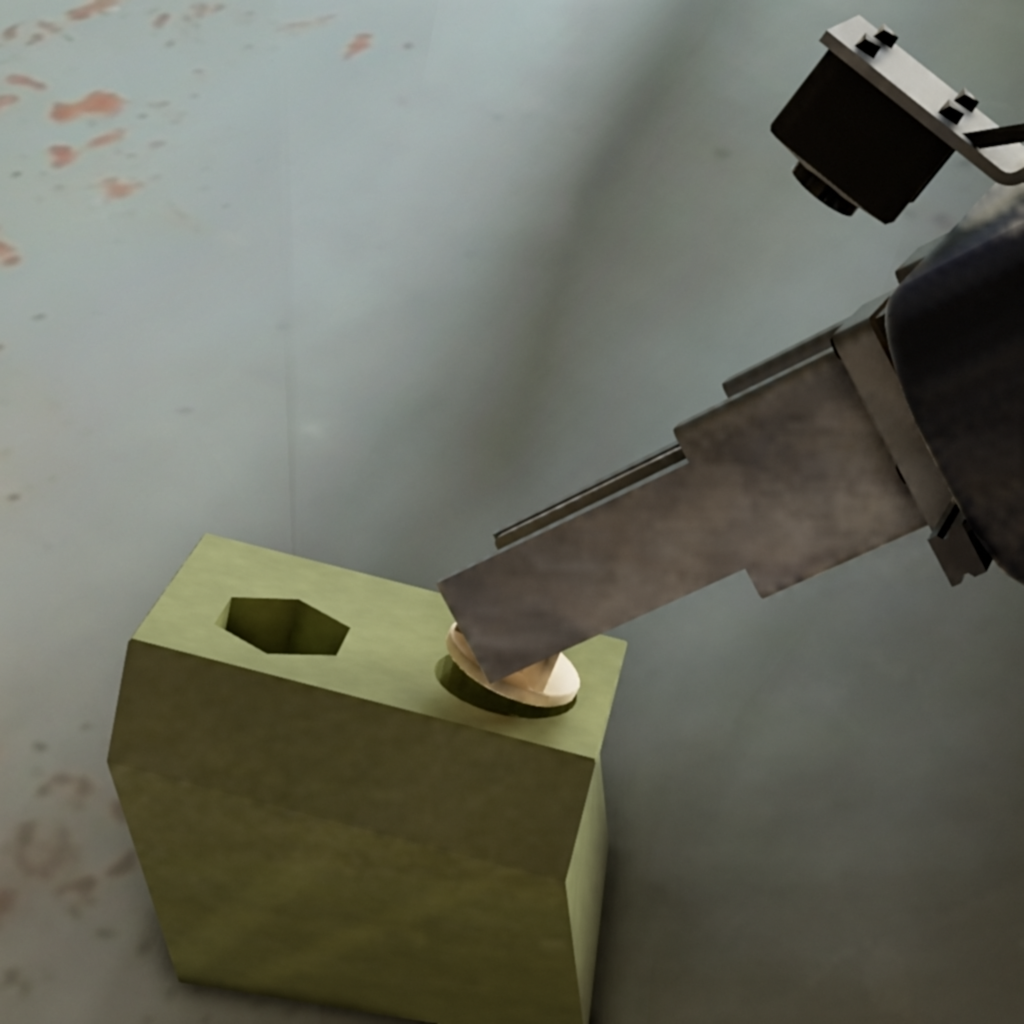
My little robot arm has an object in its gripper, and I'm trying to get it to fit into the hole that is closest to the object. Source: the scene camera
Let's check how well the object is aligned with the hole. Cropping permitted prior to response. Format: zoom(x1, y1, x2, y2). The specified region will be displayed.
zoom(370, 550, 630, 810)
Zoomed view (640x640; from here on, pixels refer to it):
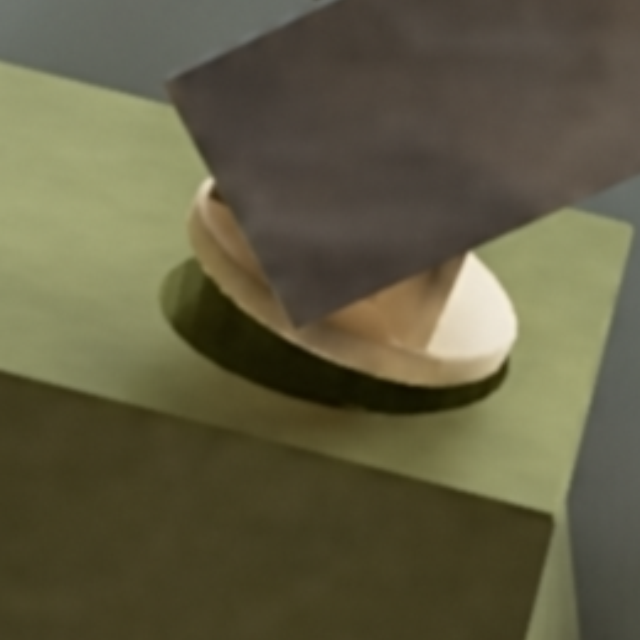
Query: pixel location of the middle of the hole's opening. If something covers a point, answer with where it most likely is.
(334, 328)
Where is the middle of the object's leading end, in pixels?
(344, 289)
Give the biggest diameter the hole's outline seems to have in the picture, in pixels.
358
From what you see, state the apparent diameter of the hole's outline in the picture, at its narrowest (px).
151
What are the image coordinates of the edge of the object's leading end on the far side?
(360, 221)
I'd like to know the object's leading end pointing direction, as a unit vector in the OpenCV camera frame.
[-0.39, 0.85, 0.35]
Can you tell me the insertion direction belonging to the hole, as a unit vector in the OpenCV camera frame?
[-0.21, 0.91, 0.36]
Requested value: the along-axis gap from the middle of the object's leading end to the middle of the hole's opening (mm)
4.8
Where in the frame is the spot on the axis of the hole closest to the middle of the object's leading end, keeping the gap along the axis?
(348, 267)
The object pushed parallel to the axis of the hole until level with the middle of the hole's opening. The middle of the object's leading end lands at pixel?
(329, 351)
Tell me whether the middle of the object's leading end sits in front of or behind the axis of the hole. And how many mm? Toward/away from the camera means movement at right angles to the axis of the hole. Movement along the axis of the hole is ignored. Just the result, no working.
3.8 mm in front
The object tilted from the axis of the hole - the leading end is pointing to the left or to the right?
Left
